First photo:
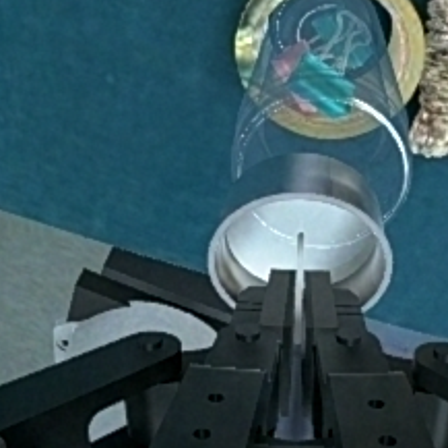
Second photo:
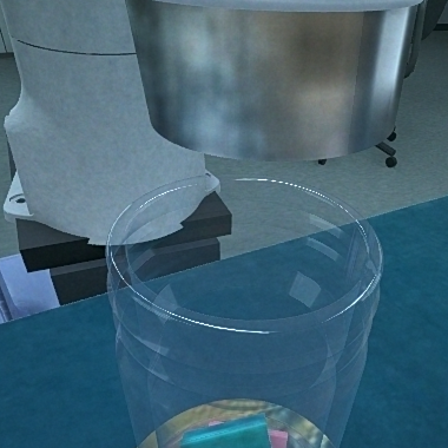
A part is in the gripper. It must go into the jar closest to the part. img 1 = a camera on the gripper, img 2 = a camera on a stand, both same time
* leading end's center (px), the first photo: (301, 219)
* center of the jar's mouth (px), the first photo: (321, 176)
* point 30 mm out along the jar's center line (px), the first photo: (320, 227)
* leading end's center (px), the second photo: (274, 114)
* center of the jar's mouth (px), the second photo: (251, 233)
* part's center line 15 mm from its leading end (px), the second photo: (274, 28)
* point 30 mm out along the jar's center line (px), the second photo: (257, 98)
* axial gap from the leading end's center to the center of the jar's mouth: 25.9 mm
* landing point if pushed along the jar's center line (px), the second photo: (266, 224)
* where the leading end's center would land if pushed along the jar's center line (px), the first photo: (304, 177)
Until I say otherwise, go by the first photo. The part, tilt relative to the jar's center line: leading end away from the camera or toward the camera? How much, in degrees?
toward, 5°
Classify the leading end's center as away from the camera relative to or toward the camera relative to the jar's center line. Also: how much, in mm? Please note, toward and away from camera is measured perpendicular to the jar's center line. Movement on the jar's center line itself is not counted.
away, 0.4 mm
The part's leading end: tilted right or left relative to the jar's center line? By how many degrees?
left, 1°
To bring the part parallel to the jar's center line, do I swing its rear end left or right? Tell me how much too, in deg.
left, 1°
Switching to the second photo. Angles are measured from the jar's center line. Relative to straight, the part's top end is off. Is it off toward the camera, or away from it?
away
